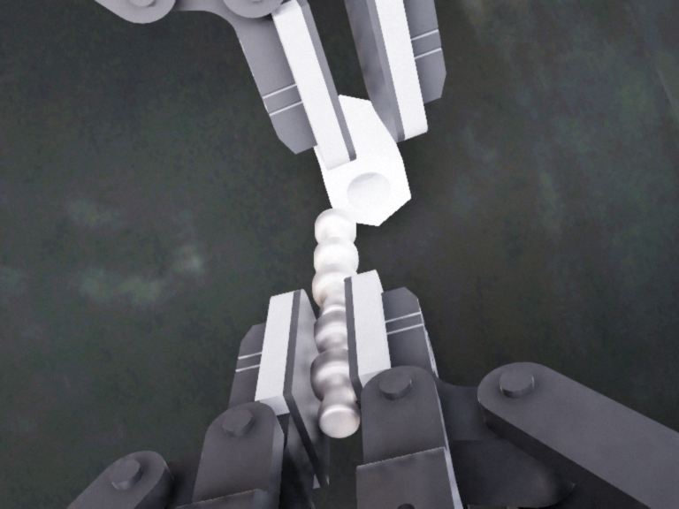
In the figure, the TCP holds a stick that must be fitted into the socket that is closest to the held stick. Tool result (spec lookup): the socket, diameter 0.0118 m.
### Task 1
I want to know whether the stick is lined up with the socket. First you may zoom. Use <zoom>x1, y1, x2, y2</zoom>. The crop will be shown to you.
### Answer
<zoom>200, 120, 440, 360</zoom>
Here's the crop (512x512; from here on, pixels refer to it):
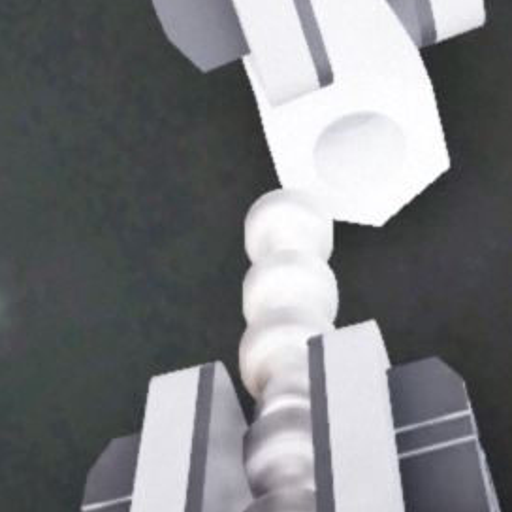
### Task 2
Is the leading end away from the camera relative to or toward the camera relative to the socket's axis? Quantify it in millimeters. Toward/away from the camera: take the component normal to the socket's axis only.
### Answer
Away, 5.9 mm
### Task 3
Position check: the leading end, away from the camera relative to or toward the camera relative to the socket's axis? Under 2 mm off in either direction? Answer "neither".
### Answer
Away
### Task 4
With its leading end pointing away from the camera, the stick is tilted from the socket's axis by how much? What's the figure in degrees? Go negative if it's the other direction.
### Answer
11
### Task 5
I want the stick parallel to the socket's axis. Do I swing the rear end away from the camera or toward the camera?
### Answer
Away
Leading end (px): (288, 226)
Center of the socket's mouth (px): (359, 152)
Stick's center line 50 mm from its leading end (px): (292, 454)
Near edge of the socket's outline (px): (349, 113)
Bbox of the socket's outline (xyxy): [312, 111, 406, 191]
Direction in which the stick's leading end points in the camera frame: [-0.01, -0.48, 0.88]
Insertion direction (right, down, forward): [-0.15, -0.61, 0.78]
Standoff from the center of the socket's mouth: 2.8 mm
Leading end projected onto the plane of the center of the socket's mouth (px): (285, 213)
